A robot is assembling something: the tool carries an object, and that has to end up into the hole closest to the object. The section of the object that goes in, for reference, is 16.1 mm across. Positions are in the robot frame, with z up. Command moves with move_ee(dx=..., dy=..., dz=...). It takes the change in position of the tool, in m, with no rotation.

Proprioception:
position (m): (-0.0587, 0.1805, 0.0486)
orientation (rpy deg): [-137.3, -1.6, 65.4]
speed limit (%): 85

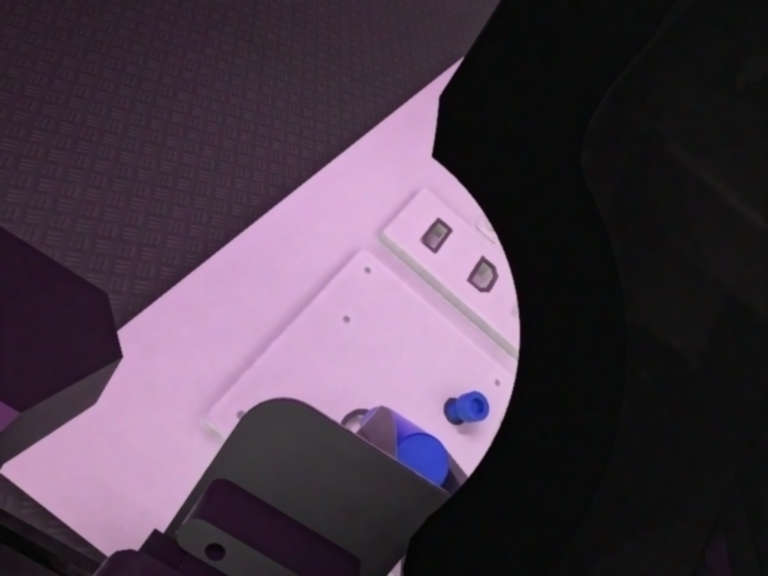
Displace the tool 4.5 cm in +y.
move_ee(dx=0.0000, dy=0.0450, dz=0.0000)
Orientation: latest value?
[-137.3, -1.6, 65.4]
